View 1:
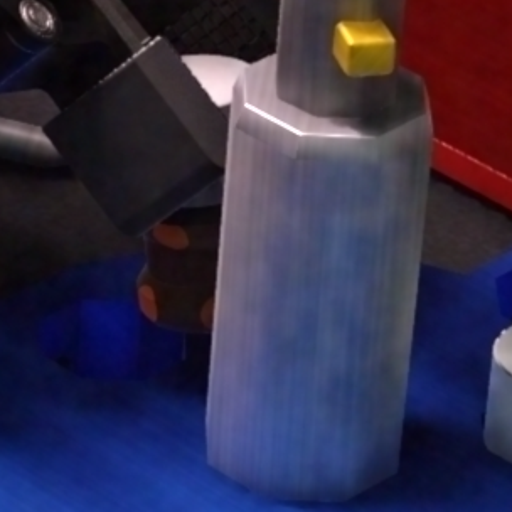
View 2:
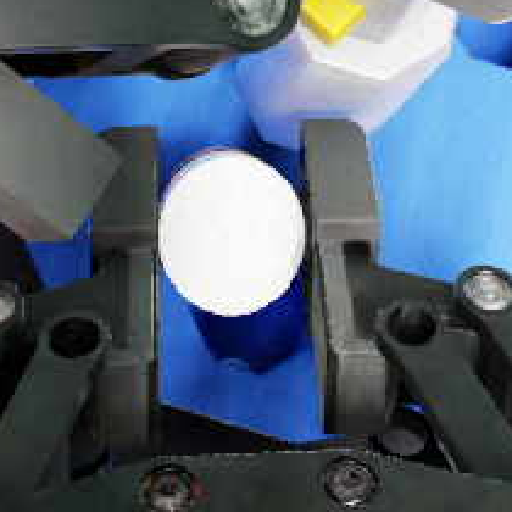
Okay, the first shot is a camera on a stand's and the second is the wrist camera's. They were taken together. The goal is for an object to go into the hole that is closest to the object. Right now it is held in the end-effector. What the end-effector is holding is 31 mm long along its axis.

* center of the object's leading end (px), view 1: (210, 307)
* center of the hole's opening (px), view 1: (112, 339)
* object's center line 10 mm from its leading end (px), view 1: (203, 235)
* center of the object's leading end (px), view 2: (221, 213)
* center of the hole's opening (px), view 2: (258, 298)
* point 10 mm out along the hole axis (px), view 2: (265, 293)
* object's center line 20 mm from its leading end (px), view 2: (227, 226)
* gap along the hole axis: 5.8 mm
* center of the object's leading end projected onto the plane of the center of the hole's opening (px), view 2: (218, 218)
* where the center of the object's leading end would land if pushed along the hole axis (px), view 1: (207, 345)
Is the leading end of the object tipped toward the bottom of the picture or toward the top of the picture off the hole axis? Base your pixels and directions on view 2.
up
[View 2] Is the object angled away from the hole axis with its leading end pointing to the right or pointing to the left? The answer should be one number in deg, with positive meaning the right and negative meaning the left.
2
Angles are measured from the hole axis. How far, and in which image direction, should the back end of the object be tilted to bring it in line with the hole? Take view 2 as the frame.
2° to the right
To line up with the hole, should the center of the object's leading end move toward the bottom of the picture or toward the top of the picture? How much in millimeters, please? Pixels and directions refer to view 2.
down, 10.7 mm
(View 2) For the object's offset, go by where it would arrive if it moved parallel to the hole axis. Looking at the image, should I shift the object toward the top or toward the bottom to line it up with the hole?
Shift it toward the bottom of the image.
